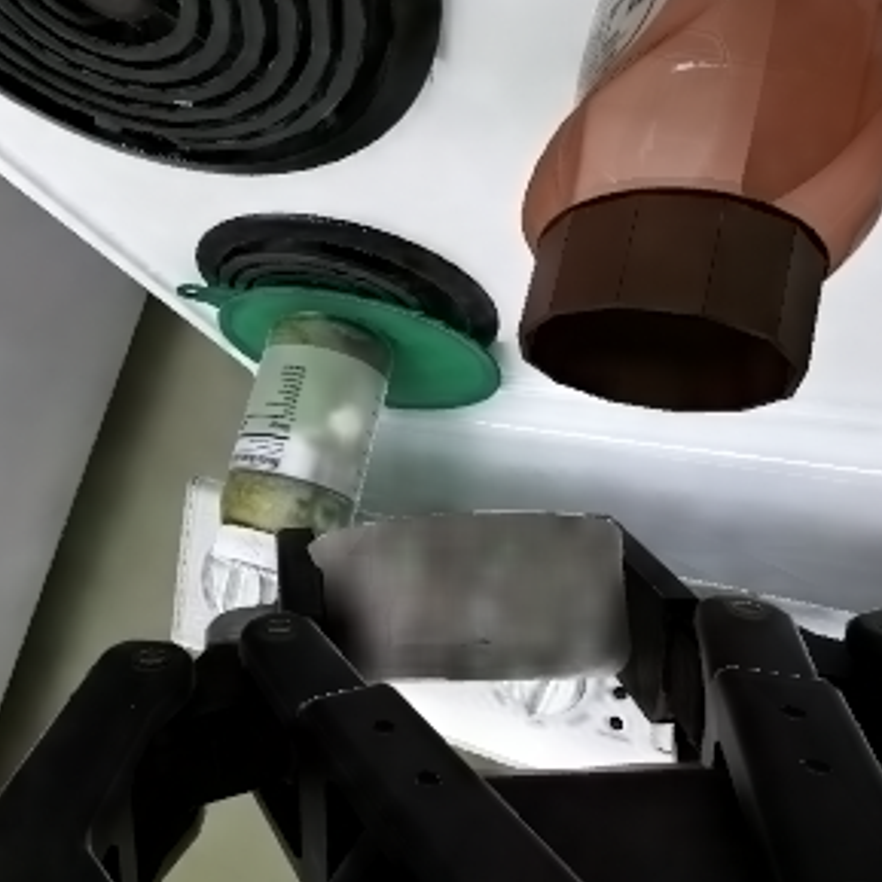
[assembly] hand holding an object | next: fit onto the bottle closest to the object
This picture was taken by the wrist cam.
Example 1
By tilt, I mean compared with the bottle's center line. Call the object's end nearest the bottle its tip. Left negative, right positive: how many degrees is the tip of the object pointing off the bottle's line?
-19°
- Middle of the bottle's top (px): (650, 364)
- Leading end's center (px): (457, 540)
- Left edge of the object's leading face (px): (309, 550)
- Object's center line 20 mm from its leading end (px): (468, 655)
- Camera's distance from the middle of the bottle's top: 16.8 cm
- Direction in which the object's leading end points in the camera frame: [-0.02, -0.95, 0.31]
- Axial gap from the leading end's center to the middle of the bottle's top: 40.8 mm
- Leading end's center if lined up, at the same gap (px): (603, 581)
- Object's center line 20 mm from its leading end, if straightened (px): (428, 649)
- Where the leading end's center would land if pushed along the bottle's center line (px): (510, 337)
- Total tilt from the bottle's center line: 19°
